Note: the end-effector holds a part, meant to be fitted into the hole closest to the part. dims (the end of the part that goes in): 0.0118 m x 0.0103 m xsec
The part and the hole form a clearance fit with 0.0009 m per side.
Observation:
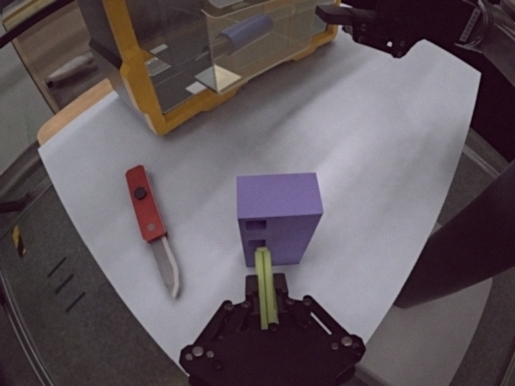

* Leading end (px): (261, 249)
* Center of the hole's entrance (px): (256, 243)
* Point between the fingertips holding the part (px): (264, 278)
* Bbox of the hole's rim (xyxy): [247, 239, 265, 247]
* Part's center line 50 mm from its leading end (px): (266, 319)
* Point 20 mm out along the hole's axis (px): (258, 271)
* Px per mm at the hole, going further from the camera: 0.5
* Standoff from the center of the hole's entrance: 2.3 mm
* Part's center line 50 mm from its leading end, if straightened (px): (266, 319)
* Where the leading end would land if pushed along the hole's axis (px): (261, 246)
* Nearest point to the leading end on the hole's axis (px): (256, 246)

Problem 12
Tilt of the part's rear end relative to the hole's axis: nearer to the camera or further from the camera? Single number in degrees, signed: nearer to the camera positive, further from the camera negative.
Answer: -1.0

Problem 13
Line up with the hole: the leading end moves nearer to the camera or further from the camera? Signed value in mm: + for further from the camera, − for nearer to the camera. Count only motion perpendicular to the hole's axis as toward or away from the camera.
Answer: -6.6

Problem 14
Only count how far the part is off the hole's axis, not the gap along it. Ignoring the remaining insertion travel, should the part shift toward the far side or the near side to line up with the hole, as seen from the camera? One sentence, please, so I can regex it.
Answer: It should shift toward the near side.

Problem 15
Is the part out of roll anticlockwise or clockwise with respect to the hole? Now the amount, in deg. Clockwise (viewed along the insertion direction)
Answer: Unclear from this view: probably between 4.0° clockwise and 25.0° anticlockwise. A closer look or another angle would help.

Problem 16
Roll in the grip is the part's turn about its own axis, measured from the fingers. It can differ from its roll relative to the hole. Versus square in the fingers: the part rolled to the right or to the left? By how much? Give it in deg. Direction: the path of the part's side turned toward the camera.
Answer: Can't tell exactly from this view: somewhere between 10.0° left and 18.0° right. A closer look or another angle would help.

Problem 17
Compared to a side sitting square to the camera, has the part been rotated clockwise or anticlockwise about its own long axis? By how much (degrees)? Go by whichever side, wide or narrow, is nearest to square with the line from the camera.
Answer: Hard to tell from this view: probably between 17.0° clockwise and 12.0° anticlockwise. I'd look again from closer, or from another side.
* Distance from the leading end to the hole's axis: 7.4 mm
